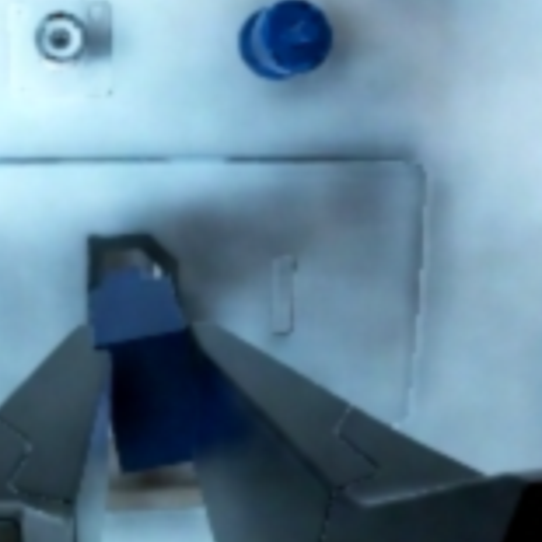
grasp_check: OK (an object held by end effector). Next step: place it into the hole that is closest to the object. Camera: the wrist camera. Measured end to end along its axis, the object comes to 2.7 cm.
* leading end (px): (135, 313)
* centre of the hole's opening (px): (132, 302)
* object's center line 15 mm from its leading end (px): (143, 360)
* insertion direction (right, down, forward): [-0.03, -0.22, 0.98]
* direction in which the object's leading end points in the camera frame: [-0.03, -0.44, 0.90]
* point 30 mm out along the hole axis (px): (152, 352)
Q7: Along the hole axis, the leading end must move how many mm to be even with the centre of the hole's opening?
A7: Can't tell exactly from nearly end-on: about 0 to 12 mm. A look from the side would settle it.
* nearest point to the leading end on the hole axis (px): (137, 315)
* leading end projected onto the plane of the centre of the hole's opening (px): (130, 301)
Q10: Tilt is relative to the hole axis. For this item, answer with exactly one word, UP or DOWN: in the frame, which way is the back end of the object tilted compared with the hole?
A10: DOWN
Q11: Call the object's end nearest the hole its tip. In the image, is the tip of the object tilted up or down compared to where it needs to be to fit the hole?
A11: up
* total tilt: 13°
